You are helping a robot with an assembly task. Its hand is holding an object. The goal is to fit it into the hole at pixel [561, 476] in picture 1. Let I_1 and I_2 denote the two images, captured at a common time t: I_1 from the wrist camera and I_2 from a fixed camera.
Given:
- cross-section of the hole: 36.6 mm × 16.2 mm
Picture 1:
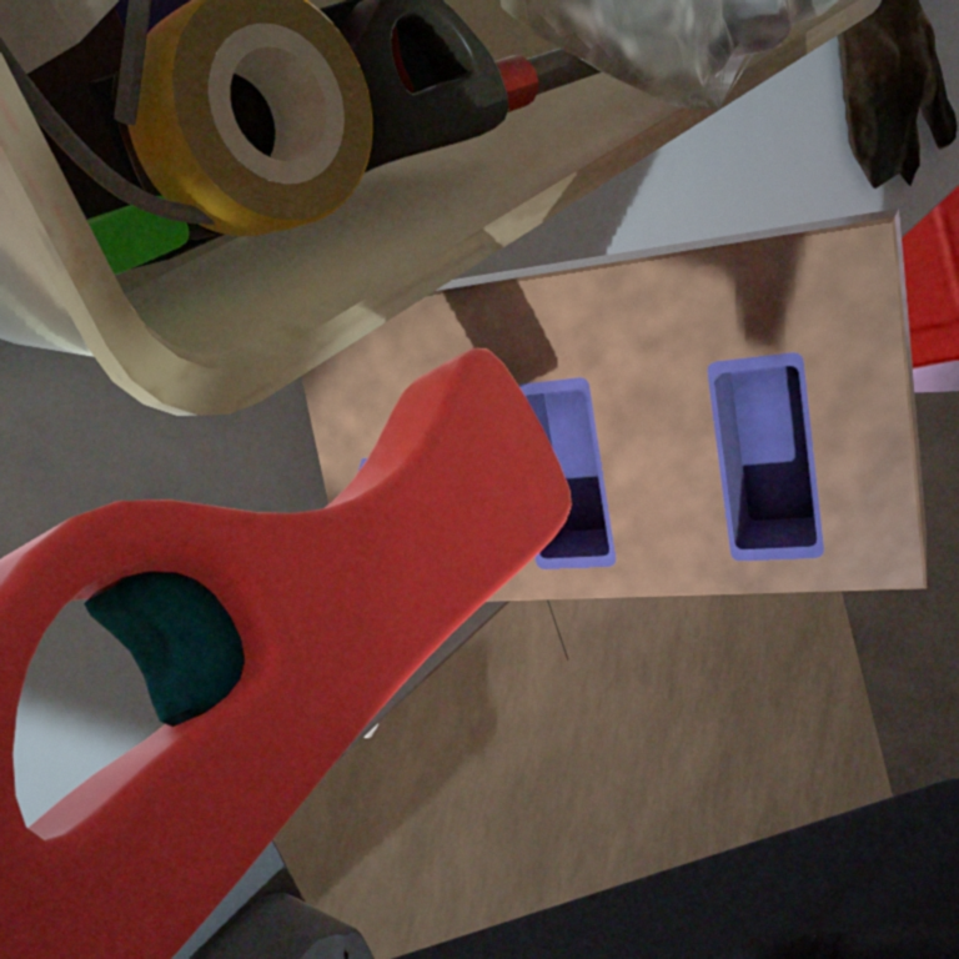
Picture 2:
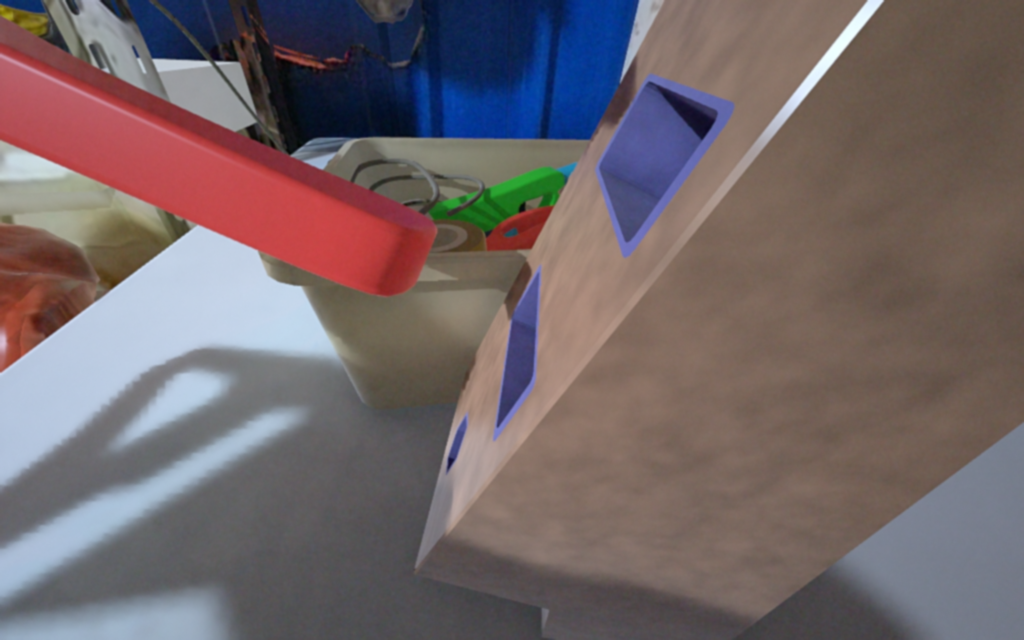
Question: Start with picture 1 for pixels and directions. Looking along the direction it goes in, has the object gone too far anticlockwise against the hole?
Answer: Yes

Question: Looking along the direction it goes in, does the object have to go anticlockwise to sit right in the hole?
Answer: No

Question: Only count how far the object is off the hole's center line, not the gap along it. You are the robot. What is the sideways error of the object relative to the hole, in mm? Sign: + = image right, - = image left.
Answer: -3 mm

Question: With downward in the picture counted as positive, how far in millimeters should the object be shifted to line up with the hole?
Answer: +15 mm

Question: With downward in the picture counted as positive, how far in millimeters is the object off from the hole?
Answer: -15 mm

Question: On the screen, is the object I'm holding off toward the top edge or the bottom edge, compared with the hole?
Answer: top

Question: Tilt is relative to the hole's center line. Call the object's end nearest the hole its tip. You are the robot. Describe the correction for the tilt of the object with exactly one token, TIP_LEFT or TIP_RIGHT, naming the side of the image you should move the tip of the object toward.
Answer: TIP_RIGHT
